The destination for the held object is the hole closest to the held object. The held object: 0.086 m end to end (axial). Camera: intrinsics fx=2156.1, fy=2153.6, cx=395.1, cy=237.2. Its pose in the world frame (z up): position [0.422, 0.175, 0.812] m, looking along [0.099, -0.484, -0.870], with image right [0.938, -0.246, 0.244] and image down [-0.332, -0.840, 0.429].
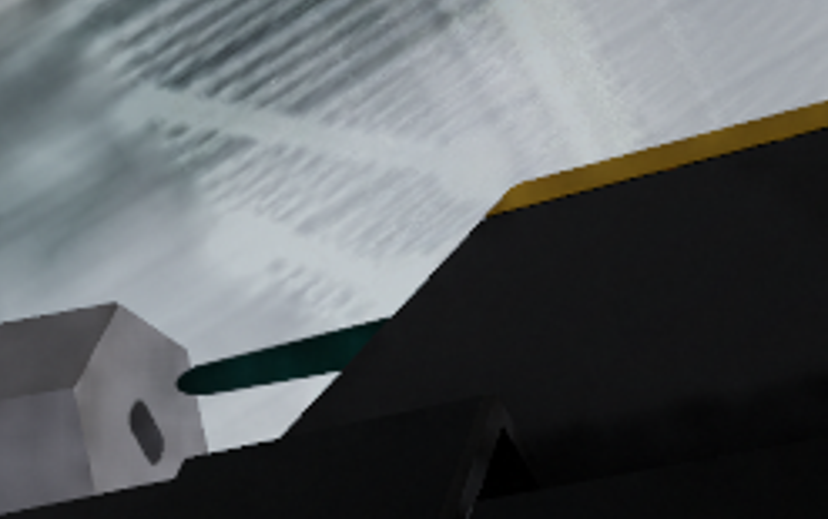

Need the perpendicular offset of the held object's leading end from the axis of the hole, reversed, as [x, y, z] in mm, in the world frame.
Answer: [-4.1, 0.0, 7.1]
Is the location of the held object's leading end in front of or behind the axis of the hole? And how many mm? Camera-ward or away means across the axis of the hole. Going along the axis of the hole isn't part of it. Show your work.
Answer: Leading end at (181, 385), hole at (146, 432)
Gap along the axis ≈ 1.0 mm
Pushed straight in, it lands at (173, 386)
Its miss has a component of 33.1 px away from the viewer
Scale that way ≈ 4.77 px/mm
Offset = 33.1 / 4.77 = 6.9 mm
Final answer: 6.9 mm behind
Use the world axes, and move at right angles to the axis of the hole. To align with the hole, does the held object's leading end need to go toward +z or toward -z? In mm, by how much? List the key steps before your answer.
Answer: Move toward the bottom of the picture ≈ 4.4 mm, along [-0.19, -0.84, 0.51]
Move away from the viewer ≈ -6.9 mm, along [0.47, -0.54, -0.70]
z: 4.4 × 0.51 + -6.9 × -0.7 = 7.1 mm
Final answer: 7.1 mm +z
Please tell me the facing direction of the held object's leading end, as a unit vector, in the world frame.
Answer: [-0.79, -0.23, -0.57]
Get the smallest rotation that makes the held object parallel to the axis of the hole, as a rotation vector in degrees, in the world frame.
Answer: [3, 6, -6]
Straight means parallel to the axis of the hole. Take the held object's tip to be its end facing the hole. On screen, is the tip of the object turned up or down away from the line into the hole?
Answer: down
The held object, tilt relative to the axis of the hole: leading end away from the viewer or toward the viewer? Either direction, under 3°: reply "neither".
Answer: away
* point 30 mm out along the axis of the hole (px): (405, 393)
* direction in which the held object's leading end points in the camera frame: [-0.82, 0.21, 0.53]
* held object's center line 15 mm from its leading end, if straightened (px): (304, 365)
